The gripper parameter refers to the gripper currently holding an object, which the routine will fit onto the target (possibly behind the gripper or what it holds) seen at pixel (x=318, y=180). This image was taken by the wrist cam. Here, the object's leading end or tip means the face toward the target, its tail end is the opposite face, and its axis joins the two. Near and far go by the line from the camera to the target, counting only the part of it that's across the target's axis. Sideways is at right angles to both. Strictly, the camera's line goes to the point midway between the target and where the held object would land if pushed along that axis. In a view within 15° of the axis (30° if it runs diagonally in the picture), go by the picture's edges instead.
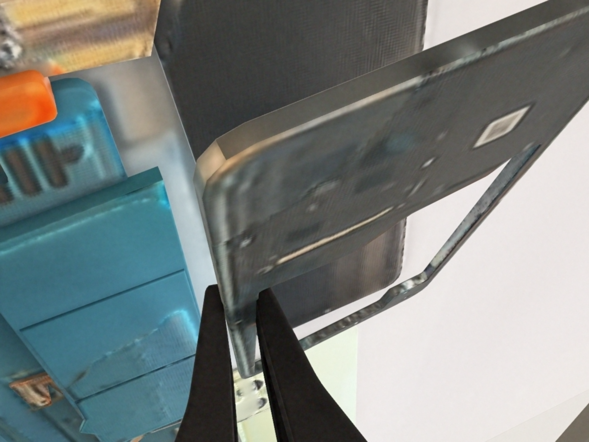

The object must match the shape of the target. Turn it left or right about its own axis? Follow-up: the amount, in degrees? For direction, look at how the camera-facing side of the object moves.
1° left
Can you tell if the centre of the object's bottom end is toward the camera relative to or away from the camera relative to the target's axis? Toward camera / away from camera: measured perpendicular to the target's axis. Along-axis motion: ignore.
toward
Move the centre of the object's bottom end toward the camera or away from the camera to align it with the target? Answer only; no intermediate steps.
away
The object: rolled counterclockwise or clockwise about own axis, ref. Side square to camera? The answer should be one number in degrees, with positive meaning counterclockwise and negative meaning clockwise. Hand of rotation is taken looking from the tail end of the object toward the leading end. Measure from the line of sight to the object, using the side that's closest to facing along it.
-20
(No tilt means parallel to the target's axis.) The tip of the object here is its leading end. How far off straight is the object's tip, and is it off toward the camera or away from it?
18°, toward the camera
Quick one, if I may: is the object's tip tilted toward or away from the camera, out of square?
Toward
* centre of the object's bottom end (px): [367, 252]
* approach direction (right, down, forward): [-0.40, -0.67, 0.62]
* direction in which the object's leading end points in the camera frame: [-0.45, -0.82, 0.35]
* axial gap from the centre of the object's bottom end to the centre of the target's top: 33.5 mm
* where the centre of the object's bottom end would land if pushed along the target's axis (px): [315, 175]
